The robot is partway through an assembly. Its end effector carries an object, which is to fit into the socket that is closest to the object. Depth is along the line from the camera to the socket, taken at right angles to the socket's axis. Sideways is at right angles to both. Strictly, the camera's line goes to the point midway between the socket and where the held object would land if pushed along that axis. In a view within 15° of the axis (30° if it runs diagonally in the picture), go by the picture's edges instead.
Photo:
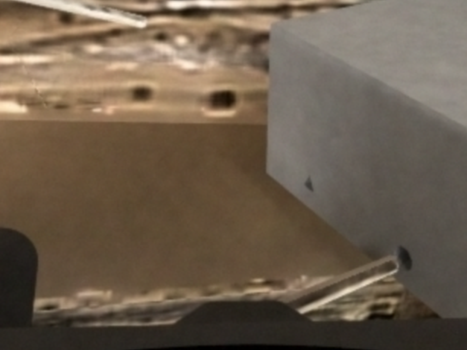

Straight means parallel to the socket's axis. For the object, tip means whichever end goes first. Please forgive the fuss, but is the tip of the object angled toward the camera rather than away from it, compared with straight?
Yes
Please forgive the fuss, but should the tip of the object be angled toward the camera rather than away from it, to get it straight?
No
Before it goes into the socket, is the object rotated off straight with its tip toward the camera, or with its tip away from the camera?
It's rotated with its tip toward the camera.
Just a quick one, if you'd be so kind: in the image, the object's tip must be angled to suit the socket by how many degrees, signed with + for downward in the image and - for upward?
-7°
